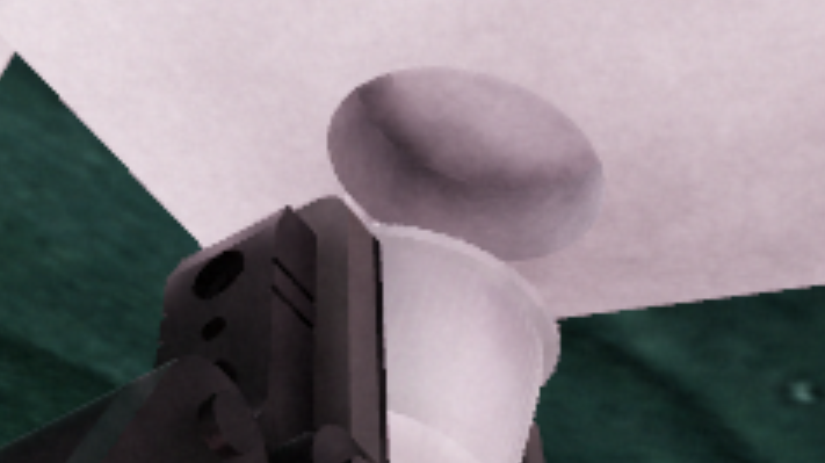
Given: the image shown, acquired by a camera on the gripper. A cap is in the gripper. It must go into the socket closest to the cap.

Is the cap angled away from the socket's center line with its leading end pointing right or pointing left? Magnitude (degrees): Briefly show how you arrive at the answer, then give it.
Leading end at [420, 319]
10 mm back along its center line: [399, 386]
If it were straight, that would be at [400, 387]
The difference has a component of 1.5 px left
At about 8.55 px/mm, that's 1.5 / 8.55 = 0.2 mm
Its tail end leans asin(0.2 / 10) = 1° that way, so its leading end points right
Answer: Right, 1 deg
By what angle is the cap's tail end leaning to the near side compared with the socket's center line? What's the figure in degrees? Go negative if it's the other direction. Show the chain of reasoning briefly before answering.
If it were straight, the cap would be seen about 57° from end-on
It's seen about 56° from end-on
Its tail end leans 57 - 56 = 1° to the near side, so its leading end points to the far side
Answer: +1
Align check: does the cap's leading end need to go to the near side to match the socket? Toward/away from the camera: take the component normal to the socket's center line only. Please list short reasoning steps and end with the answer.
Leading end at [420, 319], socket at [464, 172]
Gap along the axis ≈ 19.3 mm
Pushed straight in, it lands at [455, 199]
Its miss has a component of 28.6 px to the far side
Scale that way ≈ 4.97 px/mm
Offset = 28.6 / 4.97 = 5.8 mm
Answer: Yes
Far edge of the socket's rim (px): [441, 253]
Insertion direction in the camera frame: [0.20, -0.80, 0.56]
